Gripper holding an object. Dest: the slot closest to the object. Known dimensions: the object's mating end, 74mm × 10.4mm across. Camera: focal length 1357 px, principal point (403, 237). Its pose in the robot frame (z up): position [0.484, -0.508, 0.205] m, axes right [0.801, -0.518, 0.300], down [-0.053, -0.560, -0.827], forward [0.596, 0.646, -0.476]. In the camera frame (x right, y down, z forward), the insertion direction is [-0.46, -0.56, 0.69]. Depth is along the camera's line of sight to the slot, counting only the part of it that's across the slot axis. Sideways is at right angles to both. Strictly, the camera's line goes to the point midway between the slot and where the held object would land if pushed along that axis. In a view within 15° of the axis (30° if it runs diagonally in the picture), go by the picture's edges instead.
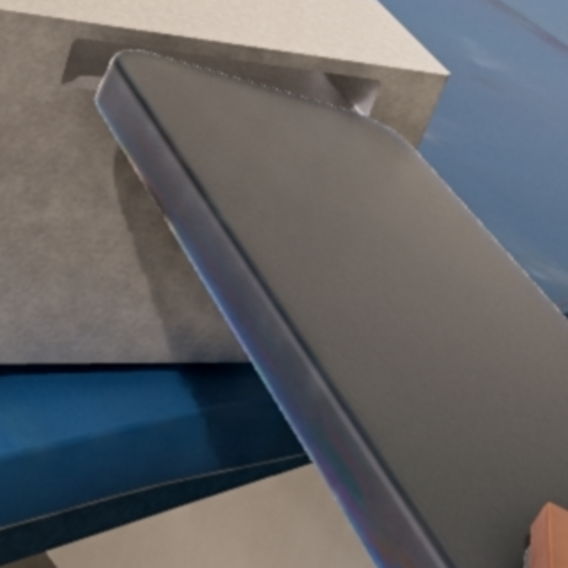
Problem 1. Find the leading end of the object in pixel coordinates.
(246, 102)
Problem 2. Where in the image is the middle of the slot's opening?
(231, 82)
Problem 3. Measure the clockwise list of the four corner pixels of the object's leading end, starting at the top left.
(125, 43), (371, 114), (350, 153), (104, 88)
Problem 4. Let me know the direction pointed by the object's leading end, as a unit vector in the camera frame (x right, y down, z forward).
[-0.46, -0.56, 0.69]
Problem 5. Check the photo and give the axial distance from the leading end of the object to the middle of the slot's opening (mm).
9.0 mm
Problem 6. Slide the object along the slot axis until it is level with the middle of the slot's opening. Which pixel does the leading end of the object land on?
(230, 81)
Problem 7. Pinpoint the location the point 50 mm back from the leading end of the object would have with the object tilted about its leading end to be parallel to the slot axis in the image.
(348, 235)
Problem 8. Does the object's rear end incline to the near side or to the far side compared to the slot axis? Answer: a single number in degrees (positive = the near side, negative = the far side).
0
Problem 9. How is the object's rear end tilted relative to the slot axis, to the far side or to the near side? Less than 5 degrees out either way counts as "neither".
neither
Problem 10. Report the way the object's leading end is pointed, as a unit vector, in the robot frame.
[0.07, 1.00, 0.00]
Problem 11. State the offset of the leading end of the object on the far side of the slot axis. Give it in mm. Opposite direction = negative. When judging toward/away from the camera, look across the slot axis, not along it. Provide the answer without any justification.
-0.4
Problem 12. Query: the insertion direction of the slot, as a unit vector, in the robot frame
[0.07, 1.00, 0.00]
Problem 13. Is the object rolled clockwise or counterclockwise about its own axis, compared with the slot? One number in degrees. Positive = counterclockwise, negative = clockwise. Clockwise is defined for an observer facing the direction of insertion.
-8
